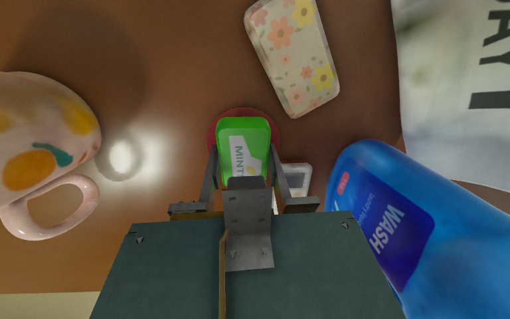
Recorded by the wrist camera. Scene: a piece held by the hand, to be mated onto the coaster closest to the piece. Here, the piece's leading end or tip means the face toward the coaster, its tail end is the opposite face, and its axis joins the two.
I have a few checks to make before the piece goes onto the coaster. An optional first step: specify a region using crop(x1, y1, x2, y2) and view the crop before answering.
crop(170, 90, 300, 220)
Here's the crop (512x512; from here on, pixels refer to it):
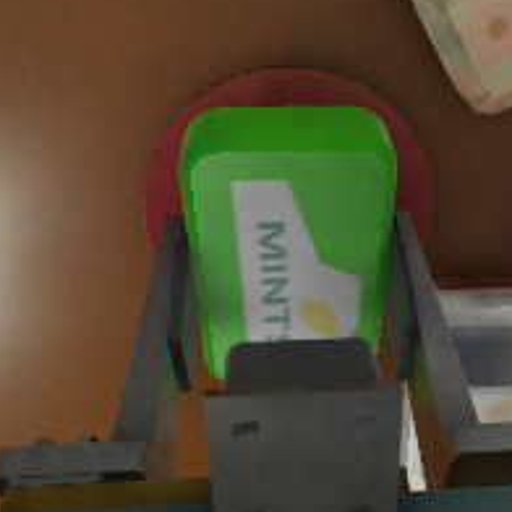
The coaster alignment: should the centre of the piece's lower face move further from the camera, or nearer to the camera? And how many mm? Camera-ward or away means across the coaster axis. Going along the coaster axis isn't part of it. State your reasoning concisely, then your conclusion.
Leading end at (288, 238), coaster at (291, 216)
Gap along the axis ≈ 17.8 mm
Pushed straight on, it lands at (287, 215)
Its miss has a component of 0.9 px nearer to the camera
Scale that way ≈ 2.92 px/mm
Offset = 0.9 / 2.92 = 0.3 mm
Final answer: Further, 0.3 mm
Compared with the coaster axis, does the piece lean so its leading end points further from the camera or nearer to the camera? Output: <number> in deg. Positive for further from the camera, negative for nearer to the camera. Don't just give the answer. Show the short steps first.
Leading end at (288, 238)
20 mm back along its center line: (291, 282)
If it were straight, that would be at (291, 268)
The difference has a component of 14.6 px further from the camera
At about 3.31 px/mm, that's 14.6 / 3.31 = 4.4 mm
Its tail end leans asin(4.4 / 20) = 13° that way, so its leading end points nearer to the camera
Final answer: -13
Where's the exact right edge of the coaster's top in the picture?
(434, 204)
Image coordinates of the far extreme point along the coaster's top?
(301, 338)
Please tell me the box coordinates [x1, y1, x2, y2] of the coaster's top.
[142, 66, 433, 338]
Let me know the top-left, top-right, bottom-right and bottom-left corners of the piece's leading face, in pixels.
(183, 105), (386, 103), (366, 335), (213, 342)
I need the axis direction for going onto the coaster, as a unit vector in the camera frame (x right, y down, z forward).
[-0.10, -0.45, 0.89]
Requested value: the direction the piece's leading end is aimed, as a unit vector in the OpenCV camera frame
[-0.09, -0.64, 0.77]
